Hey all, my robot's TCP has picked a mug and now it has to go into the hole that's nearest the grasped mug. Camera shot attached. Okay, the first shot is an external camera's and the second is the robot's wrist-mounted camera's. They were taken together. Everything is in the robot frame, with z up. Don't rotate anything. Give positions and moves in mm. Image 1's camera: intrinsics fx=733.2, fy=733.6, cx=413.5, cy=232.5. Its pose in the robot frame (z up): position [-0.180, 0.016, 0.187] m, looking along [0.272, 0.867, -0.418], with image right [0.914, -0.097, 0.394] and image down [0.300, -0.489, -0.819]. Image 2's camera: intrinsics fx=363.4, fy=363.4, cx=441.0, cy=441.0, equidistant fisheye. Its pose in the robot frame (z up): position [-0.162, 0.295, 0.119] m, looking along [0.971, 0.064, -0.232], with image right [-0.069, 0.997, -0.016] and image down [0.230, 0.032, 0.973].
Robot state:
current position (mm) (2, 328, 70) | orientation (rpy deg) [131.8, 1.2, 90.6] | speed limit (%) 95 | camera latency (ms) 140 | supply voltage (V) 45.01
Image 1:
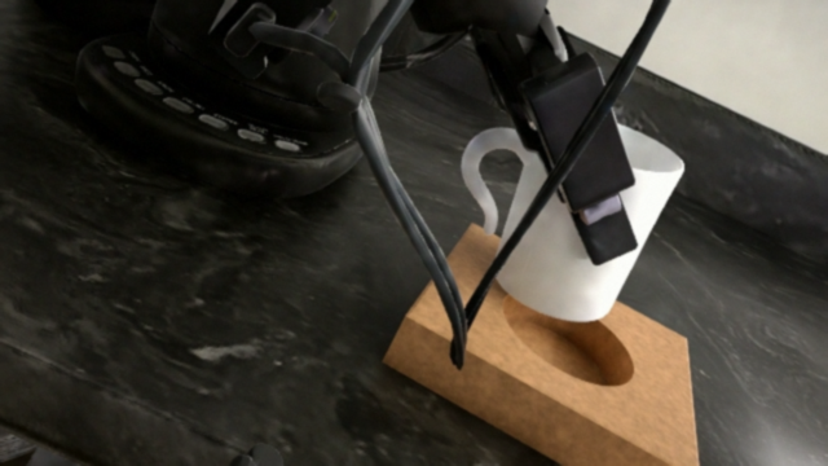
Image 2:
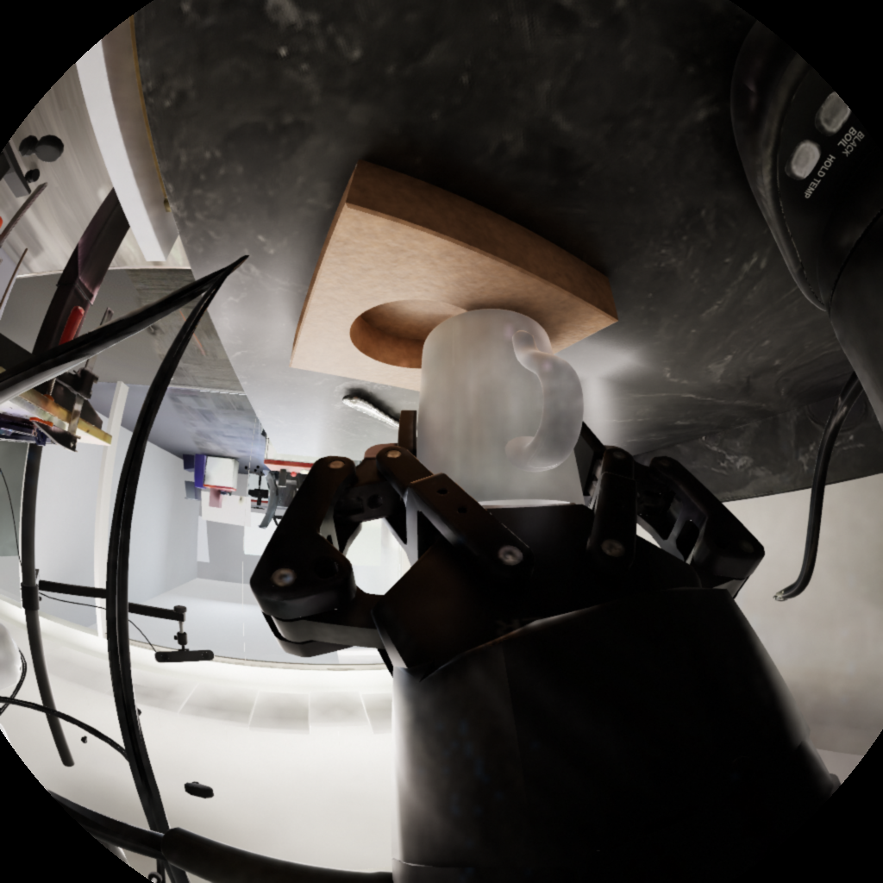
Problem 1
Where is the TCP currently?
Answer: (2, 328, 70)
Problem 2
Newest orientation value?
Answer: [131.8, 1.2, 90.6]
